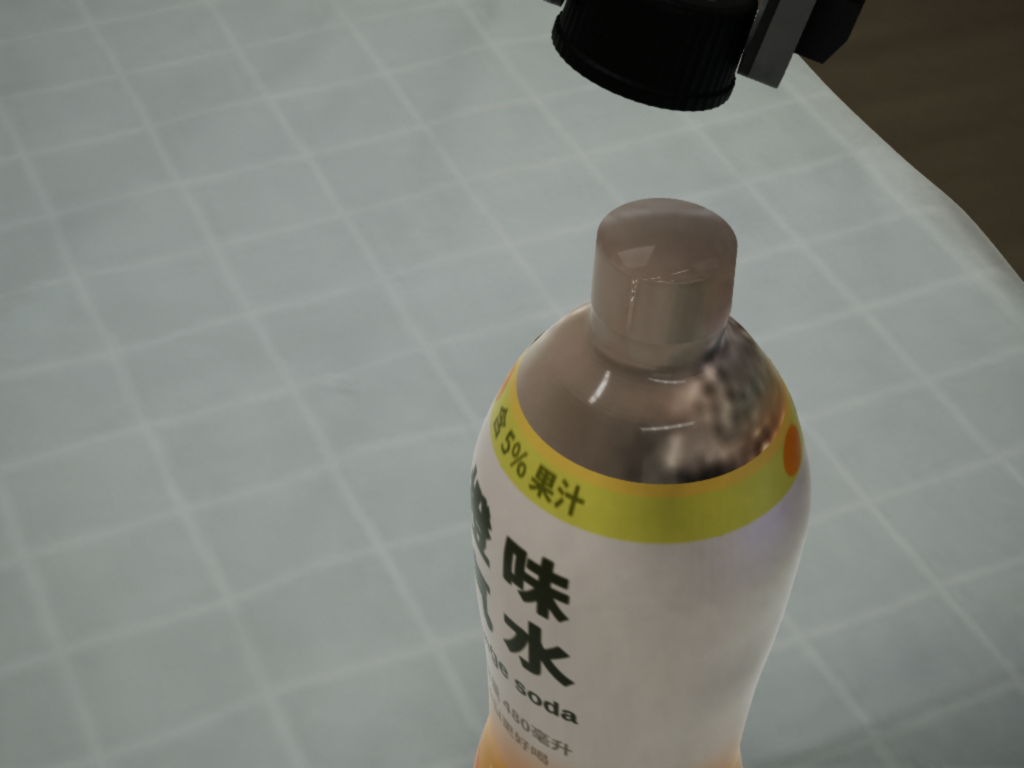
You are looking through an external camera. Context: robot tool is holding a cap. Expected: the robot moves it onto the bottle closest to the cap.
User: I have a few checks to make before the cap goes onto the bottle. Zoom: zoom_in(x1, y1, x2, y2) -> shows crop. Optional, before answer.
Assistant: zoom_in(340, 0, 880, 540)
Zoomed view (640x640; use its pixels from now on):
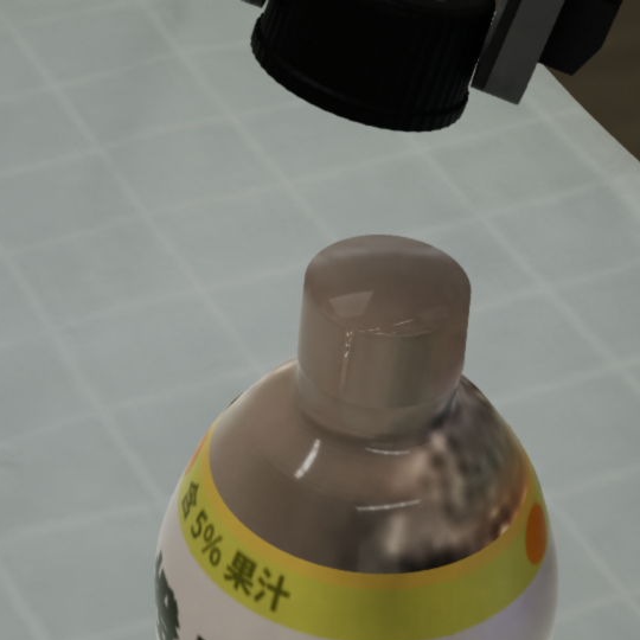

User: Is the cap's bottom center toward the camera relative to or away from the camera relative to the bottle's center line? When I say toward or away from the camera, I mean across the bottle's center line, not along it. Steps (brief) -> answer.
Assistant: Bottom at (356, 74), bottle at (387, 284)
Gap along the axis ≈ 38.8 mm
Pushed straight on, it lands at (334, 300)
Its miss has a component of 21.6 px toward the camera
Scale that way ≈ 4.12 px/mm
Offset = 21.6 / 4.12 = 5.2 mm
Answer: Toward

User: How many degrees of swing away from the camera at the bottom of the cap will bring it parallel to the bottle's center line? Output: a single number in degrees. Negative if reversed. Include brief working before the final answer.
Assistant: If it were straight, the cap would be seen about 58° from end-on
It's seen about 67° from end-on
Its top leans 67 - 58 = 9° away from the camera, so its bottom points toward the camera
Answer: 9

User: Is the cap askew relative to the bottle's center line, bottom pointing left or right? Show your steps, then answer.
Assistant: Bottom at (356, 74)
10 mm back along its center line: (381, 8)
If it were straight, that would be at (363, 10)
The difference has a component of 17.6 px right
At about 7.53 px/mm, that's 17.6 / 7.53 = 2.3 mm
Its top leans asin(2.3 / 10) = 13° that way, so its bottom points left
Answer: Left

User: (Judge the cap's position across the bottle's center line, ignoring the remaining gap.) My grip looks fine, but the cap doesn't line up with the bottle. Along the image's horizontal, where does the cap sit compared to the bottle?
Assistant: To the left of it.

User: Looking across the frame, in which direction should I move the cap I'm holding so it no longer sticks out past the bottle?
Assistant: To the right.
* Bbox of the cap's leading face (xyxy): [249, 19, 462, 133]
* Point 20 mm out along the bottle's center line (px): (400, 173)
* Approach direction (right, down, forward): [-0.04, 0.74, 0.67]
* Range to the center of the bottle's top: 33.8 cm
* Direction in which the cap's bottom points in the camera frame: [-0.29, 0.79, 0.55]
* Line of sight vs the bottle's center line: 53°
